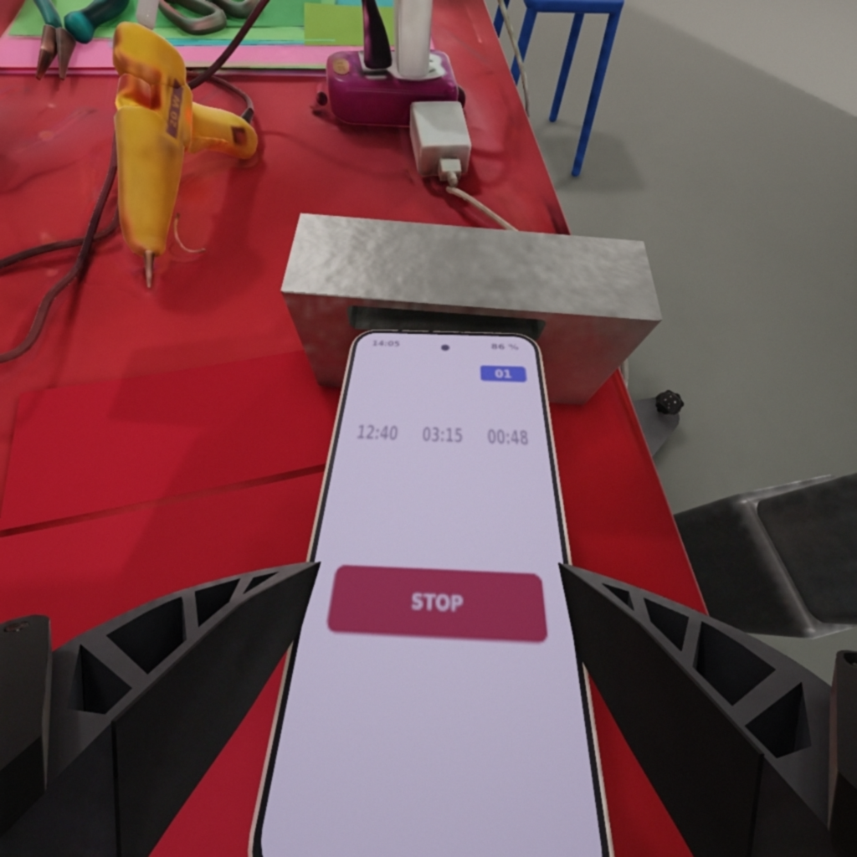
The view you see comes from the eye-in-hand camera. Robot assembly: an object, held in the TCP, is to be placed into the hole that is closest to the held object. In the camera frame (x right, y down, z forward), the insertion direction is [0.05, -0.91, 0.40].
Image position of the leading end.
(445, 338)
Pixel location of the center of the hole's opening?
(446, 324)
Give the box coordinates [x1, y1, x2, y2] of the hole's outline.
[345, 305, 548, 342]
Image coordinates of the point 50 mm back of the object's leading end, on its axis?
(442, 435)
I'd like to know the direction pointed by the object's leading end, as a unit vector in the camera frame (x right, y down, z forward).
[0.05, -0.84, 0.54]
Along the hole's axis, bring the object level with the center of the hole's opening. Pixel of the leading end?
(445, 329)
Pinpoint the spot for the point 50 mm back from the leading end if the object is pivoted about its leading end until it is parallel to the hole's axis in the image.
(441, 444)
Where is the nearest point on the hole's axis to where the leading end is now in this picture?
(445, 333)
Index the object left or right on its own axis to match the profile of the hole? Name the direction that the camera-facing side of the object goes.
right
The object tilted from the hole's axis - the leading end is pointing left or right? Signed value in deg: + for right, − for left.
0
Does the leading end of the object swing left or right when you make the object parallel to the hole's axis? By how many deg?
0°
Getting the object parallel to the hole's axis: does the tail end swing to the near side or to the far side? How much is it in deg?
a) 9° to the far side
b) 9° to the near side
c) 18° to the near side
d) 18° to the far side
a
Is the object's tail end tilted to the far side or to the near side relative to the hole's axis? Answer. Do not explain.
near side
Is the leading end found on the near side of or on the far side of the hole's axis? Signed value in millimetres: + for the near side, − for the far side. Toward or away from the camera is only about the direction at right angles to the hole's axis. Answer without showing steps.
-3.4
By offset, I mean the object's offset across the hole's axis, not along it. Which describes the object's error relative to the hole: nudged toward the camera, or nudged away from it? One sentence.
It's nudged away from the camera.
